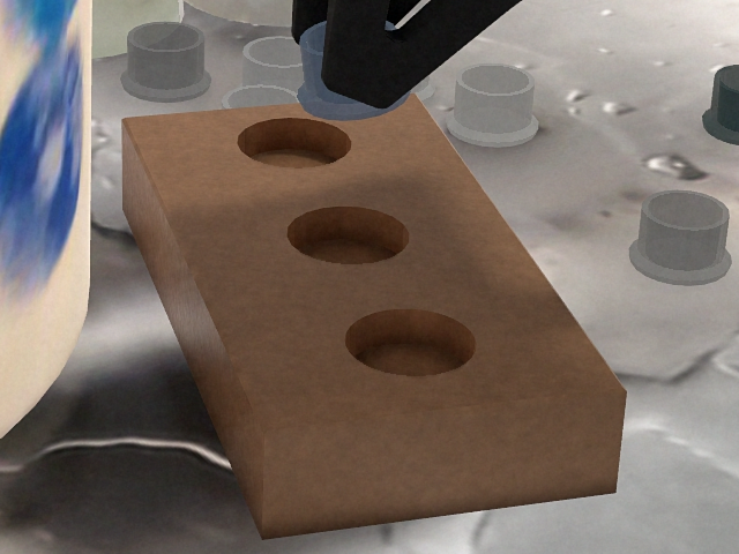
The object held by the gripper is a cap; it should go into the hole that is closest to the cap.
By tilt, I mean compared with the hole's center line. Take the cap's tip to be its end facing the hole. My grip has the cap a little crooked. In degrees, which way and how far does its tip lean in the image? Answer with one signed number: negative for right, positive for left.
-8°
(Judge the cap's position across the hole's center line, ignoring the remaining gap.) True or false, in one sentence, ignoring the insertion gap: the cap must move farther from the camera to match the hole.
False, it must not move farther from the camera.
